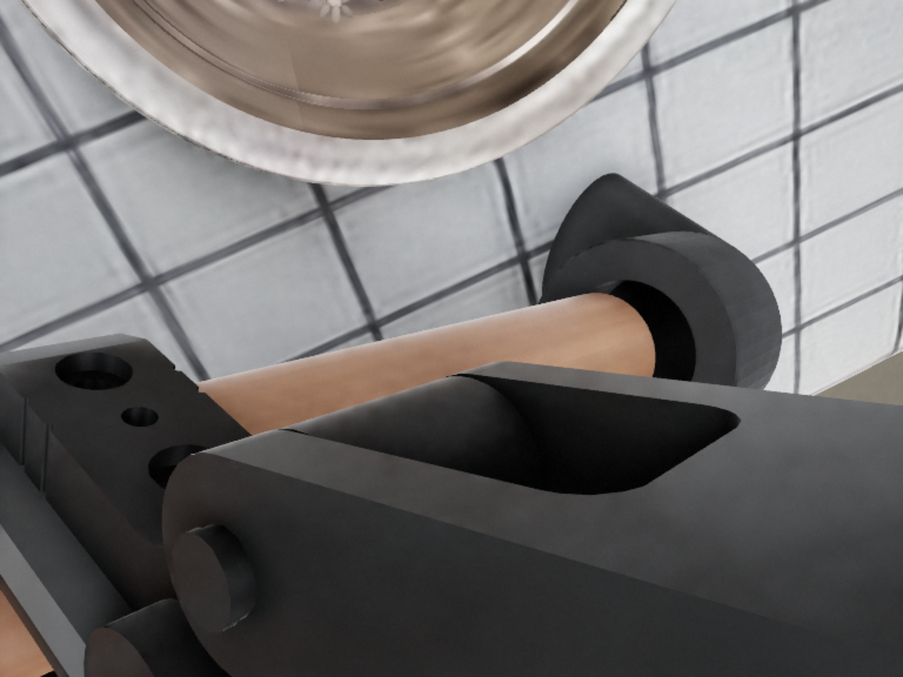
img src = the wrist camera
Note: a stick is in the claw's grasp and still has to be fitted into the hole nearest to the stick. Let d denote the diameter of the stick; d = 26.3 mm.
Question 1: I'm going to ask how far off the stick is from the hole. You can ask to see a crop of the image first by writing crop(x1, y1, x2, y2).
crop(480, 210, 750, 480)
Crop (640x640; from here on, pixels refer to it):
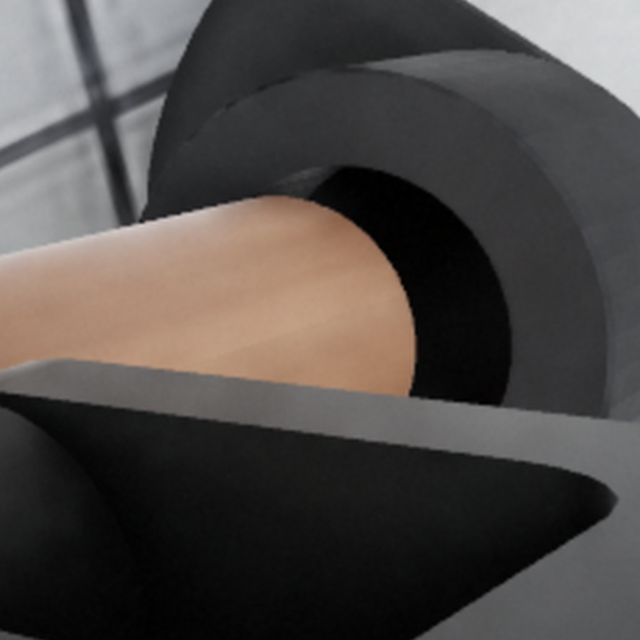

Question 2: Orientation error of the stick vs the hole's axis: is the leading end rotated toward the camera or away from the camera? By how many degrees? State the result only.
Toward, 3 degrees

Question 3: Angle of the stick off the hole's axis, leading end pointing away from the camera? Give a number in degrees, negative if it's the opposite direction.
-3

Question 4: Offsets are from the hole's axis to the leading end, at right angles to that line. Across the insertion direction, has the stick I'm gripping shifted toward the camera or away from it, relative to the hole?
It has shifted away from the camera.

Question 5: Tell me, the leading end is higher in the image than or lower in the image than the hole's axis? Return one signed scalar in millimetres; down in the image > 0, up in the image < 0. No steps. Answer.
-1.8

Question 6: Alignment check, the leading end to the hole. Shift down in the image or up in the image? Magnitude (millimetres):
Down, 1.8 mm

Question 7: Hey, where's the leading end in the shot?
(294, 333)

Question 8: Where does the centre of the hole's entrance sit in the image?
(347, 333)

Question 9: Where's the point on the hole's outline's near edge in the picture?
(498, 276)

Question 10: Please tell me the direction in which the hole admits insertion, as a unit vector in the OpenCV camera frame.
[0.60, -0.16, 0.78]

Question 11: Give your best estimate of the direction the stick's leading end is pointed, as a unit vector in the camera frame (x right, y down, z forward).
[0.65, -0.16, 0.74]

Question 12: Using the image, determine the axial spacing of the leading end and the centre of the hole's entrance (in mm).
1.3 mm

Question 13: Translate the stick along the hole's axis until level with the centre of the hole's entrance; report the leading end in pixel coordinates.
(300, 331)

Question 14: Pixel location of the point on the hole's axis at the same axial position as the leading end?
(340, 336)
